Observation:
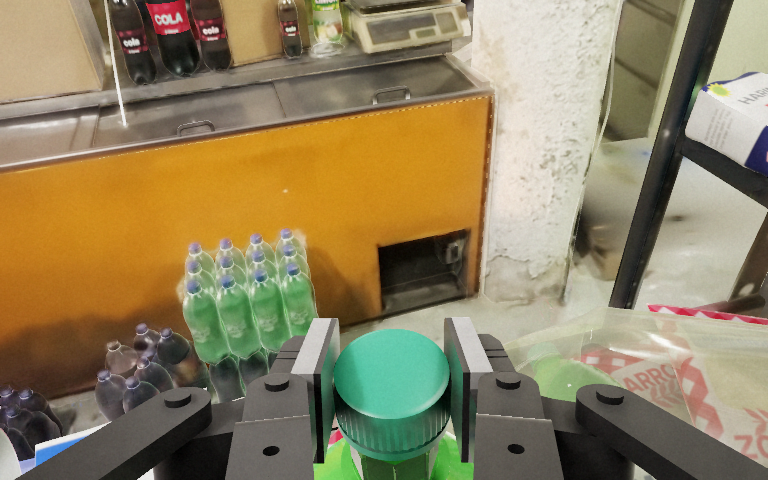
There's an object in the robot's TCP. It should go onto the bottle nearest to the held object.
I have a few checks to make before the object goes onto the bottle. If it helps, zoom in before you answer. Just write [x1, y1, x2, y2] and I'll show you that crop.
[280, 270, 490, 480]
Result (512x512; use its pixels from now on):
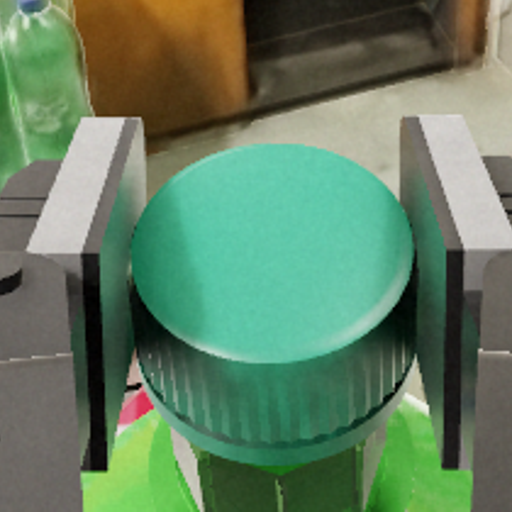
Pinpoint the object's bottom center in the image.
(276, 338)
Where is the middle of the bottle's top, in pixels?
(276, 383)
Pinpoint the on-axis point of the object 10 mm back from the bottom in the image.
(273, 279)
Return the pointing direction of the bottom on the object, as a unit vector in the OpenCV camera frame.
[0.05, 0.81, 0.58]
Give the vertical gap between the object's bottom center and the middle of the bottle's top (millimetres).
11
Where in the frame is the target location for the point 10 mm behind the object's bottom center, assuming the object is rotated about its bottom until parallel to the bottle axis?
(273, 279)
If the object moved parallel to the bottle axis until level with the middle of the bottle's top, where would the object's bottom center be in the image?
(280, 395)
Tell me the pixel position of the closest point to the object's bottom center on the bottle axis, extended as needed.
(272, 326)
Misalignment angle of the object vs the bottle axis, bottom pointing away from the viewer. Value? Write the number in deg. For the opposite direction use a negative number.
0
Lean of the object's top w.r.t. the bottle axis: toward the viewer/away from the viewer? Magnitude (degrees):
0 deg
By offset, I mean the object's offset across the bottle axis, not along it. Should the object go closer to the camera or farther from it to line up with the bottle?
Farther
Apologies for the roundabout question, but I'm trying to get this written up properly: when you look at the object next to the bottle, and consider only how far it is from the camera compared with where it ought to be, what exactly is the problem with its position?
It's too close to the camera
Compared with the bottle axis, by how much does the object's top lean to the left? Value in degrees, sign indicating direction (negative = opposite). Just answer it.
0
